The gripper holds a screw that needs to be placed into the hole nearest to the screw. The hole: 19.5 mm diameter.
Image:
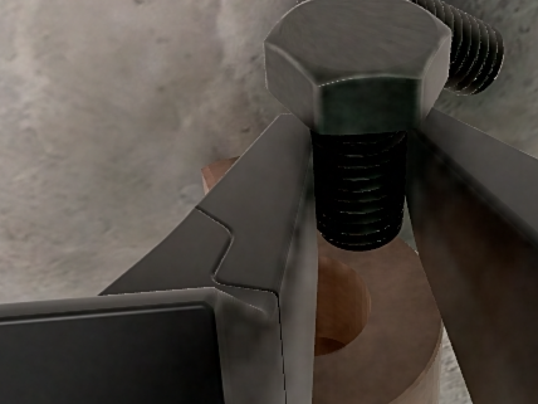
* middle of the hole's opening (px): x=308, y=302
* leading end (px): x=359, y=222
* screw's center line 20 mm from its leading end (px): x=359, y=115
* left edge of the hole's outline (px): x=246, y=304
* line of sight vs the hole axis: 41°
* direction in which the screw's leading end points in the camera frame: [0.03, 0.86, 0.50]
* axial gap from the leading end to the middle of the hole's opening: 13.8 mm
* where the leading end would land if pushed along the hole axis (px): x=360, y=286
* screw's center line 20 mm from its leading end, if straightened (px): x=357, y=113

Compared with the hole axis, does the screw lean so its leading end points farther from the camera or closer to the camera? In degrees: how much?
1° farther

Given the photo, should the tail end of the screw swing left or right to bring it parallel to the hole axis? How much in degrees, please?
1° left

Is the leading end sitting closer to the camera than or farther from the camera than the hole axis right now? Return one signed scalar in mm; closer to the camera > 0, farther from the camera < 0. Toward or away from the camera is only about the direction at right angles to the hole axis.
-3.0
